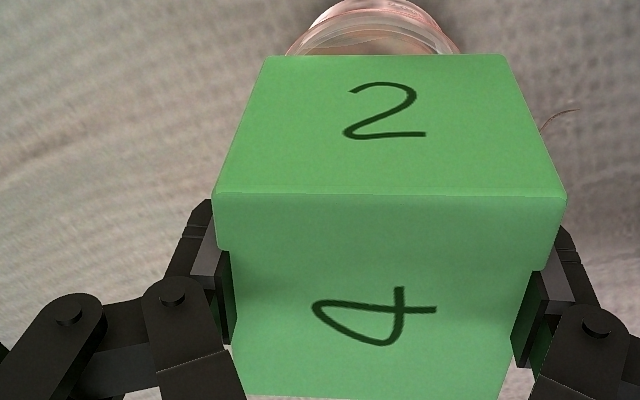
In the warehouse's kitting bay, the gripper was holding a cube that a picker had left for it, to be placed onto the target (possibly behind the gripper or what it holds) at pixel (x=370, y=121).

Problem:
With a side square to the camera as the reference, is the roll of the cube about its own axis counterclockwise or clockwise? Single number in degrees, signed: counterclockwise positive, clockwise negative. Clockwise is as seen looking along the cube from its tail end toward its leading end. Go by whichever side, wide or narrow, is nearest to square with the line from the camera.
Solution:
-3.3
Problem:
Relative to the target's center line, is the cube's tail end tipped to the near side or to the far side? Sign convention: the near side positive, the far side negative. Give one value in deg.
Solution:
0.8
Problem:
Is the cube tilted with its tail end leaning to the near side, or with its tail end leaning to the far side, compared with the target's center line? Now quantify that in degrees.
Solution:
0.8° to the near side
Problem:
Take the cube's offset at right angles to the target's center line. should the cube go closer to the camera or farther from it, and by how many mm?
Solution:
farther from the camera, 10.7 mm
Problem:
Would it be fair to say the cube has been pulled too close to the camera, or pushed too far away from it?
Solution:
pulled
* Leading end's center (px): [374, 155]
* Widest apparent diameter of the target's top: 201 px
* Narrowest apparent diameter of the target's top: 175 px
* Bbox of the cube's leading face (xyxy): [262, 43, 506, 245]
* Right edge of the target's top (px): [473, 124]
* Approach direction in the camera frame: [0.09, -0.62, 0.78]
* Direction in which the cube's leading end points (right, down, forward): [0.08, -0.61, 0.79]
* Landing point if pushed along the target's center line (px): [376, 97]
